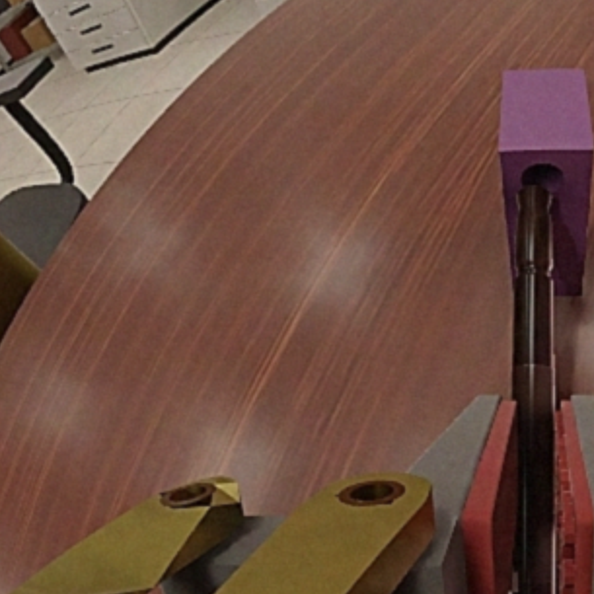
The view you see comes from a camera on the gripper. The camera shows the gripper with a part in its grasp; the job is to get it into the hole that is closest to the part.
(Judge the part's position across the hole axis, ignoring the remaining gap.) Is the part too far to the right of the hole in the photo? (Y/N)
N
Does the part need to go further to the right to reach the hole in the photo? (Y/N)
Y
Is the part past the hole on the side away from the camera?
Yes
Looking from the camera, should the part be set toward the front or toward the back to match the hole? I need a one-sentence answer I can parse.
It should be set toward the front.
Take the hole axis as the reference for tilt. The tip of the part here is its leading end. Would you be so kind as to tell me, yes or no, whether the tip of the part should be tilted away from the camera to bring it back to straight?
Yes
